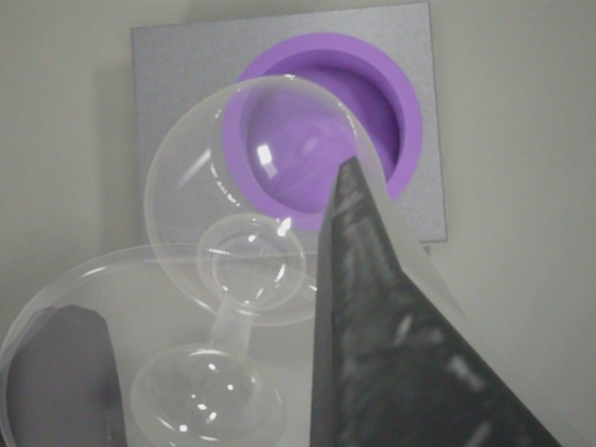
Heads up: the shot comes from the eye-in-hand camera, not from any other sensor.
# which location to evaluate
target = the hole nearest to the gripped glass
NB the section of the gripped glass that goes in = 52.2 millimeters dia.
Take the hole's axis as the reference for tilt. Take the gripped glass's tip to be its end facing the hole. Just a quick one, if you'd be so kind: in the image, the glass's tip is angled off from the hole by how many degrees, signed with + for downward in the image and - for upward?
-28°

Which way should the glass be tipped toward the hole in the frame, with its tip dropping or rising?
dropping

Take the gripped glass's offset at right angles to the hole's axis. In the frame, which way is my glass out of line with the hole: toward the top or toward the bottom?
bottom

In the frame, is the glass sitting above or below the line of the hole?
Below

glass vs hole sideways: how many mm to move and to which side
11.4 mm, right
